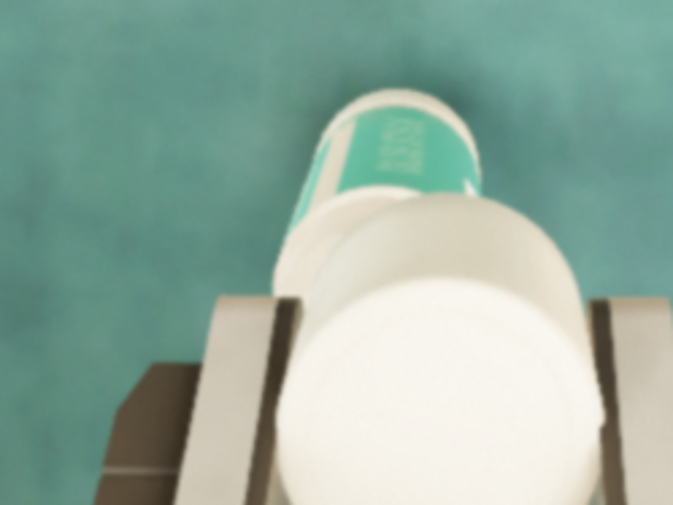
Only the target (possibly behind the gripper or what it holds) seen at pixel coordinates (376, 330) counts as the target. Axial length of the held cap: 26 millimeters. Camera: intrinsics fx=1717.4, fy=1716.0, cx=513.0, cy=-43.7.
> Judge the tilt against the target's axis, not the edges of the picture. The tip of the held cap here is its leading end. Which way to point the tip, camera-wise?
Away from the camera.
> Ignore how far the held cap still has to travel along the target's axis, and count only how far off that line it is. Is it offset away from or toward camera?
Toward
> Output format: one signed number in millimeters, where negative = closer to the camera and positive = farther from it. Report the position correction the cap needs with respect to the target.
8
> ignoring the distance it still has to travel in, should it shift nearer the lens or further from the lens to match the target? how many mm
further from the lens, 8 mm
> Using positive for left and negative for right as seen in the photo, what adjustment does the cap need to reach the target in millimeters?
+7 mm
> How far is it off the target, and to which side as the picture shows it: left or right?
7 mm to the right
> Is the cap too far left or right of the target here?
right
